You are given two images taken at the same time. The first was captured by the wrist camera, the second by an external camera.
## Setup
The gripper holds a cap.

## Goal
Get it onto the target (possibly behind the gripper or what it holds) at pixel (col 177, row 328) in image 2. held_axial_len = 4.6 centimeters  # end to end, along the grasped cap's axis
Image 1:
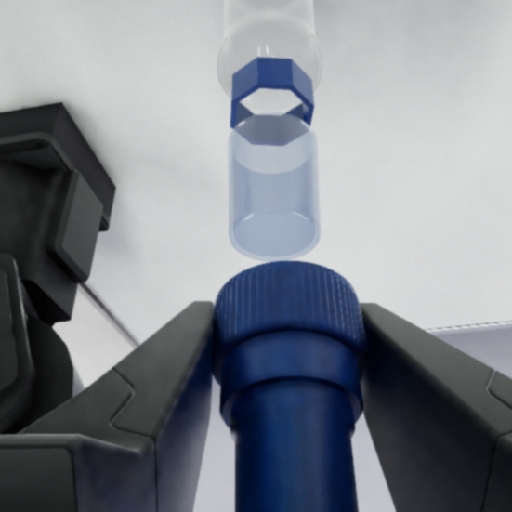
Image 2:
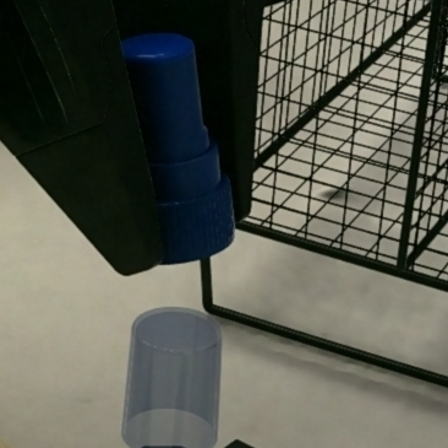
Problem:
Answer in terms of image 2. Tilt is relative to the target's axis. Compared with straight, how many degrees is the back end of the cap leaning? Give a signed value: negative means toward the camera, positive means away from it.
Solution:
+6°
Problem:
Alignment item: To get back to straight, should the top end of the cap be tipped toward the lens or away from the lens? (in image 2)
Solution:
The top end should be tipped 6° toward the lens.
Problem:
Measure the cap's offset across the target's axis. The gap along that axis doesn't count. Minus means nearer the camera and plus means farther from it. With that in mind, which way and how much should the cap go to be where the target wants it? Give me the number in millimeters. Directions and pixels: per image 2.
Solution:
-3.7 mm
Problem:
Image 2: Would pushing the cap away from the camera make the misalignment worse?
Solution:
Yes
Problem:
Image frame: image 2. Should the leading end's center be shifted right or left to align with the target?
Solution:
right
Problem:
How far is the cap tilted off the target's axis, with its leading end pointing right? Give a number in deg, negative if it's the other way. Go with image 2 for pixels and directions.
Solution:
9
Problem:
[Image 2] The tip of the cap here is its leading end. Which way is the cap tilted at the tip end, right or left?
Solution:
Right
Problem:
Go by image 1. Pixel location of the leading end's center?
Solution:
(286, 309)
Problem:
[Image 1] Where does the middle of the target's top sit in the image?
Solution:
(274, 238)
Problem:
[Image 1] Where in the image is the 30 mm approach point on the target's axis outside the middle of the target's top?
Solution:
(278, 368)
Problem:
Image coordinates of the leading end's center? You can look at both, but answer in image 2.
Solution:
(171, 241)
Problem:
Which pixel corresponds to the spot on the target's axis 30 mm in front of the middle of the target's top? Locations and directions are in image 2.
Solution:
(185, 208)
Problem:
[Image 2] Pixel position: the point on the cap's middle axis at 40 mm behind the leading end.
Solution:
(154, 67)
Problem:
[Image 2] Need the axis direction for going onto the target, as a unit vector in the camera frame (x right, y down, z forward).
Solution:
[-0.08, 0.86, 0.50]
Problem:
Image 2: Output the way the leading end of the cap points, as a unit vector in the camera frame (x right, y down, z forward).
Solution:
[0.07, 0.91, 0.41]
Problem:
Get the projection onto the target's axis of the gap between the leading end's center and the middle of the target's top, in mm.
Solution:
19.7 mm
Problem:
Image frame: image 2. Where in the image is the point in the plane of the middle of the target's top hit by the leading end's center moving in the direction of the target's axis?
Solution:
(166, 318)
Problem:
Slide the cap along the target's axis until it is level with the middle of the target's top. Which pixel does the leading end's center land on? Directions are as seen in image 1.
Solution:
(283, 227)
